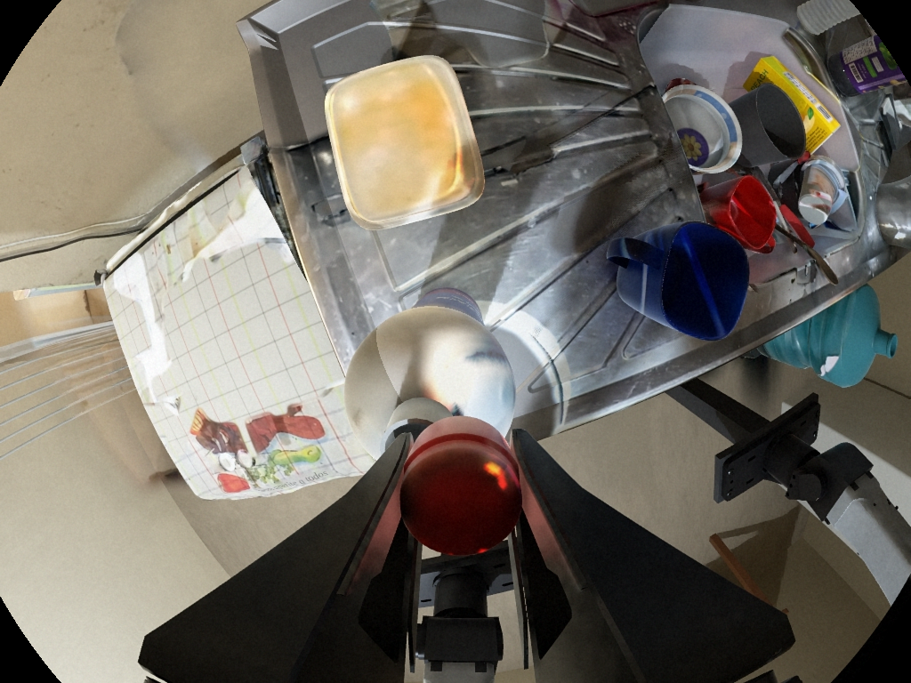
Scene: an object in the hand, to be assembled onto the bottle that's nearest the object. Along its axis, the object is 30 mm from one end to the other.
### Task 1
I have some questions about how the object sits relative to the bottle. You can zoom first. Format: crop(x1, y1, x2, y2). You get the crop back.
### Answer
crop(350, 350, 620, 620)
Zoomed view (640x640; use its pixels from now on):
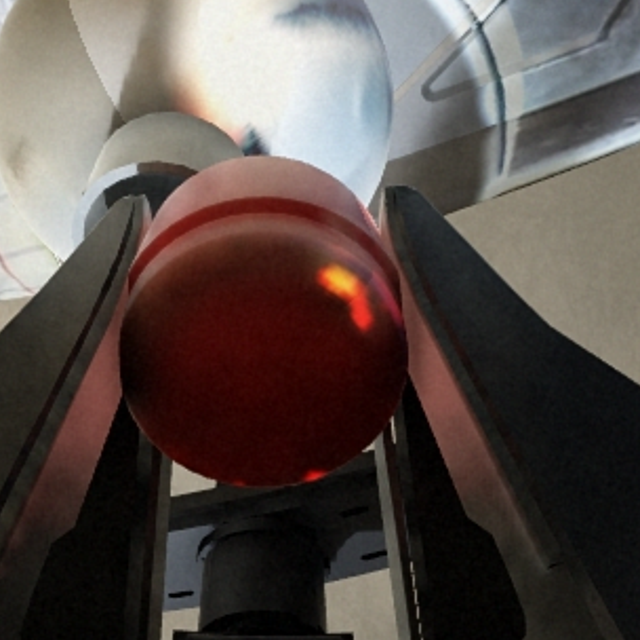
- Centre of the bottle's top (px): (159, 241)
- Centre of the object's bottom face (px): (263, 268)
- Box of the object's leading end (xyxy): [144, 153, 381, 373]
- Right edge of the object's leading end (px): (379, 279)
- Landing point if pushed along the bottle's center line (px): (263, 243)
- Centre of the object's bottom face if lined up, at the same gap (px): (154, 266)
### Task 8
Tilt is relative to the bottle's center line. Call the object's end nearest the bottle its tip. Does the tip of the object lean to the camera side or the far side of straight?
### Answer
It leans to the far side, by 14°.
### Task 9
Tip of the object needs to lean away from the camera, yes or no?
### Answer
No
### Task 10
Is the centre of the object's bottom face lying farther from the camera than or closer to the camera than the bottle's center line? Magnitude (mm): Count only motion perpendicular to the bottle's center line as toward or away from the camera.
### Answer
Closer, 2 mm
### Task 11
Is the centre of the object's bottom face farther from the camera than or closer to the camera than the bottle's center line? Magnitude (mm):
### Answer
Closer, 2 mm
